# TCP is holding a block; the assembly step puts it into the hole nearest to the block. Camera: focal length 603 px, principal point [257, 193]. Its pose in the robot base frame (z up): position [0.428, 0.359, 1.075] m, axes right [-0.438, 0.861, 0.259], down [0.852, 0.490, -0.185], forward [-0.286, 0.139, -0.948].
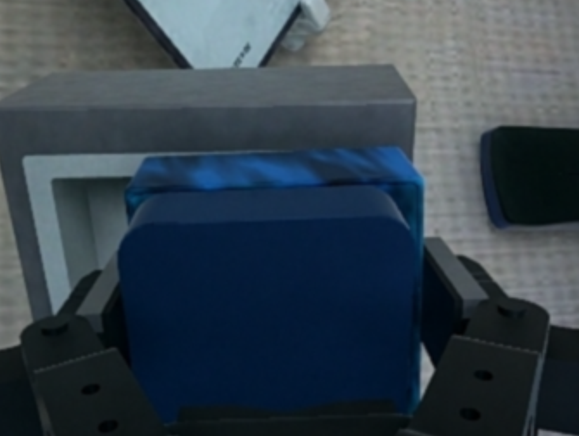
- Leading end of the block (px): [279, 265]
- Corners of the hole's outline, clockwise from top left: [49, 176], [307, 174], [308, 380], [86, 376]
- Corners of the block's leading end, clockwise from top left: [142, 154], [411, 145], [399, 362], [165, 369]
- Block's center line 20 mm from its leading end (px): [282, 304]
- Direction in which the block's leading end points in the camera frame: [0.00, -0.35, 0.94]
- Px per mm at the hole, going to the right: 3.5
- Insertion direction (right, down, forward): [0.07, -0.39, 0.92]
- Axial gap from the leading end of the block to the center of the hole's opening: 5.2 mm
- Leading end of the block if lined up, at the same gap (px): [184, 294]
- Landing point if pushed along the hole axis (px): [280, 256]
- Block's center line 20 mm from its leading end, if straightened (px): [276, 307]
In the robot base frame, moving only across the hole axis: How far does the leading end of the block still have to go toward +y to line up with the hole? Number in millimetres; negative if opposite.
-17.7
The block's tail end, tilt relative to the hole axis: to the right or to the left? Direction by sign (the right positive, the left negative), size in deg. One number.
4
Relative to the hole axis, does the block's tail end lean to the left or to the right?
Right
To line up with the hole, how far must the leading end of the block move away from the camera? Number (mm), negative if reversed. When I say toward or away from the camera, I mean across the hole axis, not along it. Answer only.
15.3
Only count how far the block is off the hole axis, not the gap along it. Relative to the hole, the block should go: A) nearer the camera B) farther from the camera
B
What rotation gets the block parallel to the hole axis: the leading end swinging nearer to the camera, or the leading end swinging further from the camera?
Nearer
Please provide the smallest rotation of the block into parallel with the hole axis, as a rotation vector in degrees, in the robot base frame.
[2, 4, -1]
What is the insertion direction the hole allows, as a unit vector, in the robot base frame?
[-0.63, 0.00, -0.78]
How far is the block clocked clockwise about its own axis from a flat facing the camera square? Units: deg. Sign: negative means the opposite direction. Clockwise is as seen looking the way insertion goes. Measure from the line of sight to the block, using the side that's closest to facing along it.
2
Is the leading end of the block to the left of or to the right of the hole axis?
Right
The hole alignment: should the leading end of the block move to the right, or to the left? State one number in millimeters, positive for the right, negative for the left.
-24.0
